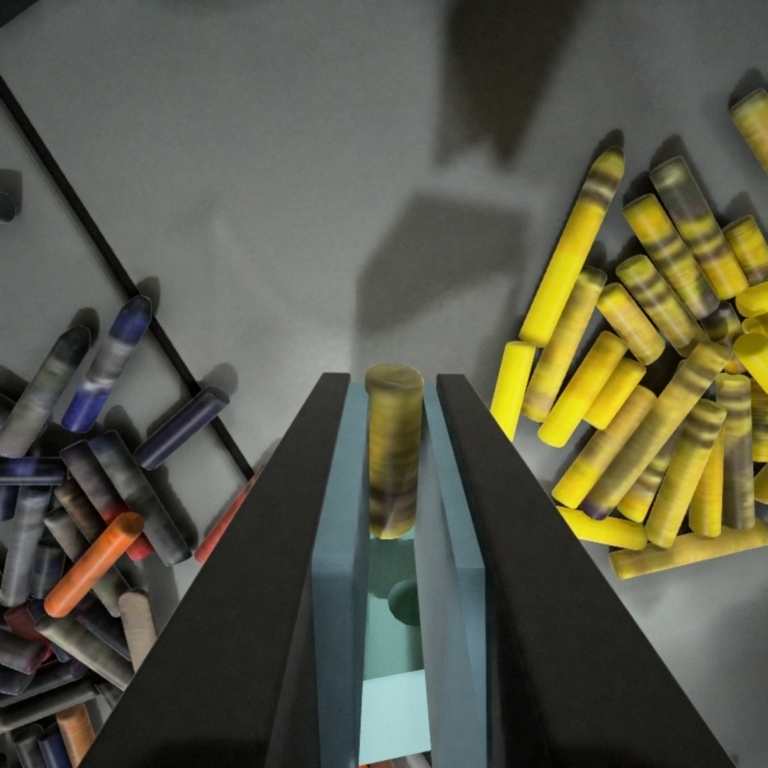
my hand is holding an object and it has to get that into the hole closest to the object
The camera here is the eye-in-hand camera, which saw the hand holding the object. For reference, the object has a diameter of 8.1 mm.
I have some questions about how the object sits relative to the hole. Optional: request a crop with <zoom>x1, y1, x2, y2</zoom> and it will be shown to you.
<zoom>170, 320, 500, 650</zoom>
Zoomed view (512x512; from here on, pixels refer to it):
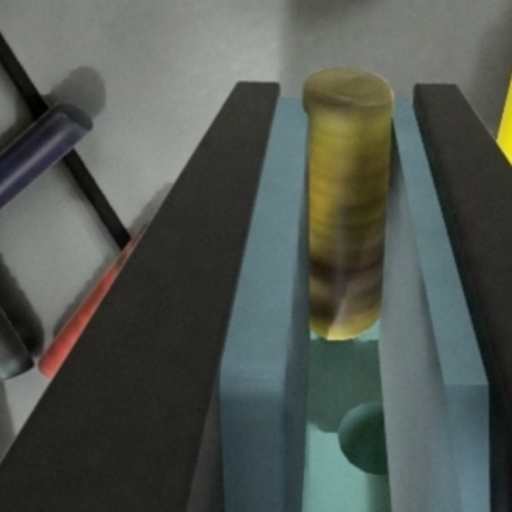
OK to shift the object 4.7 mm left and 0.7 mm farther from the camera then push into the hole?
Not yet. That move goes the wrong way. Tilt the object's rear end 4.9° closer to the camera, pivoting on its leading end. Move the object 4.7 mm right and 0.7 mm farther from the camera. Then push it straight in.
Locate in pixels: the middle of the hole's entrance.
(379, 436)
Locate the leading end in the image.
(342, 321)
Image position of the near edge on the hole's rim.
(378, 475)
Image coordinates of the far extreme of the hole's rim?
(380, 401)
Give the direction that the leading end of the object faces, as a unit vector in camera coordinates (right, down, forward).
[-0.02, 0.91, 0.42]
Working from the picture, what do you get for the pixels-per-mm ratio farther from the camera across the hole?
7.6
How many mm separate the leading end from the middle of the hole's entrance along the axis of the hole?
19.0 mm
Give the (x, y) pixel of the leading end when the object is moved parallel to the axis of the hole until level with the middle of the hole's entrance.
(338, 438)
